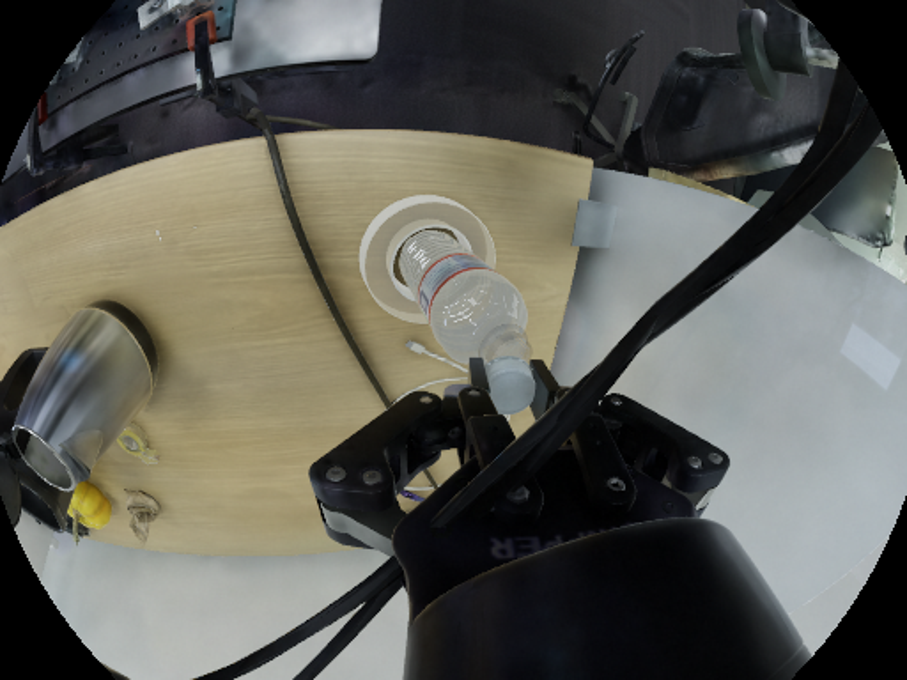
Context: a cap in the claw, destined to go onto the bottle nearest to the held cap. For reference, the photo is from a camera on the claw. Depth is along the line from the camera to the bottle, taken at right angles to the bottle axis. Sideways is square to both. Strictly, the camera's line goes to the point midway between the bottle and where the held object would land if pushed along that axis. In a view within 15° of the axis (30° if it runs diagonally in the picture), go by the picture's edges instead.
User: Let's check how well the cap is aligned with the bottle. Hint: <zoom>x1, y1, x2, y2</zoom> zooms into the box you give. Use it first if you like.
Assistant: <zoom>400, 250, 580, 430</zoom>
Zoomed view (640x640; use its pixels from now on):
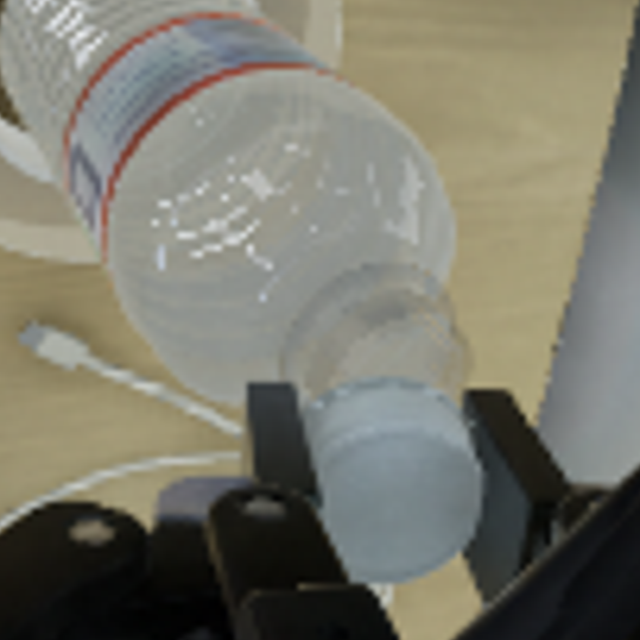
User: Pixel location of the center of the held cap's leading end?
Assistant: [377, 464]
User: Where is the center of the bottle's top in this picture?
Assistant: [402, 386]
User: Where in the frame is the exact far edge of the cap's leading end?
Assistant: [425, 532]
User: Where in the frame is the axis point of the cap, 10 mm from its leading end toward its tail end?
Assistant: [388, 502]
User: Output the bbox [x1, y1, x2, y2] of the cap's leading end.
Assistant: [276, 375, 476, 547]
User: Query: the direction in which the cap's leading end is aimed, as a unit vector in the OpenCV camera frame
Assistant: [-0.01, -0.41, 0.91]
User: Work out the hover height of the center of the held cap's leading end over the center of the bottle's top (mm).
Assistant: 13.7
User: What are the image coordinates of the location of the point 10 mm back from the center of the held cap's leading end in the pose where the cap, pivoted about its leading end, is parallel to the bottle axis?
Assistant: [408, 507]
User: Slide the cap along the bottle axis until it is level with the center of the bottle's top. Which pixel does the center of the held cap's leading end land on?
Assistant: [338, 411]
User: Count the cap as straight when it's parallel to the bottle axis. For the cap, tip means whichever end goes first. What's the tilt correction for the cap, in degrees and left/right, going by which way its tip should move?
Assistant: 10° left
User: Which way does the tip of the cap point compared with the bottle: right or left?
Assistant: Right
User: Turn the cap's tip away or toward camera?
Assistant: toward
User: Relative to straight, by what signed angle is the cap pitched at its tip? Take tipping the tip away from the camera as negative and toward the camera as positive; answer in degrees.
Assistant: -16°
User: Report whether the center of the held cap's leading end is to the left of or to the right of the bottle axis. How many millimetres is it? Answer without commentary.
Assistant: 10.0 mm left
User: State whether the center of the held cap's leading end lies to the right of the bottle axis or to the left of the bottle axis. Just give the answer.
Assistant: left
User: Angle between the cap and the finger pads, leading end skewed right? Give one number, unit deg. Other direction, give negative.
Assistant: 0
